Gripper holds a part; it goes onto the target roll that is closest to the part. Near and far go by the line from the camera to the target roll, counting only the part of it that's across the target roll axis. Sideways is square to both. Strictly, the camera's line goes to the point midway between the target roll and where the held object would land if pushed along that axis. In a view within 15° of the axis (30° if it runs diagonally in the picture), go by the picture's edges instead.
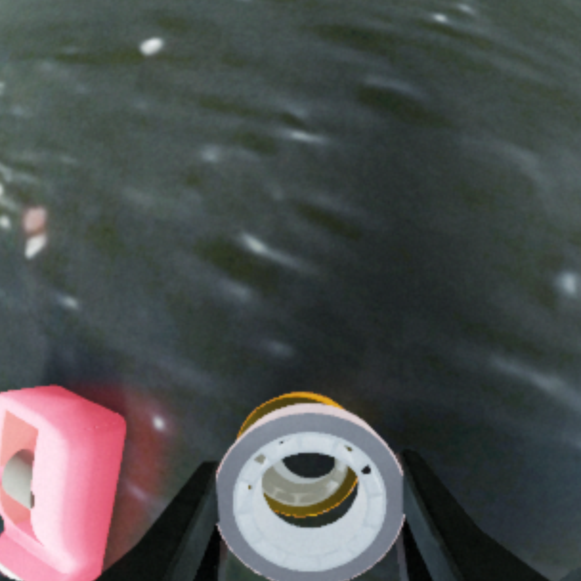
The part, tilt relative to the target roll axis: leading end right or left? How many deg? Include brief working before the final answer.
Leading end at x=310, y=484
10 mm back along its center line: x=309, y=496
If it were straight, that would be at x=304, y=496
The difference has a component of 4.7 px right
At about 4.14 px/mm, that's 4.7 / 4.14 = 1.1 mm
Its rear end leans asin(1.1 / 10) = 6° that way, so its leading end points left
Final answer: Left, 6°

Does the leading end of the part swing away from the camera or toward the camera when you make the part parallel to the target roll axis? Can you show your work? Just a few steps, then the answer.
Leading end at x=310, y=484
10 mm back along its center line: x=309, y=496
If it were straight, that would be at x=304, y=496
The difference has a component of 2.9 px toward the camera
At about 3.84 px/mm, that's 2.9 / 3.84 = 0.8 mm
Its rear end leans asin(0.8 / 10) = 5° that way, so its leading end points away from the camera
Final answer: Toward

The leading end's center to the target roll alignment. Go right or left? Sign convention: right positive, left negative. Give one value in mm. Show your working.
Leading end at x=310, y=484, target roll at x=296, y=458
Gap along the axis ≈ 29.2 mm
Pushed straight on, it lands at x=323, y=459
Its miss has a component of 23.0 px right
Scale that way ≈ 3.03 px/mm
Offset = 23.0 / 3.03 = 7.6 mm
Final answer: -7.6

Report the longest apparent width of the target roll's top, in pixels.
128 px

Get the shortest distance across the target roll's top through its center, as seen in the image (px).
120 px

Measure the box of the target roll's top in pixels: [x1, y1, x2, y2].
[235, 395, 361, 516]

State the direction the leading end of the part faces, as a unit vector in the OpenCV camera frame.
[0.03, 0.18, 0.98]

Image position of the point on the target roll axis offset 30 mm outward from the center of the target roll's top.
x=276, y=482

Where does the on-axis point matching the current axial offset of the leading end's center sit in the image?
x=277, y=482
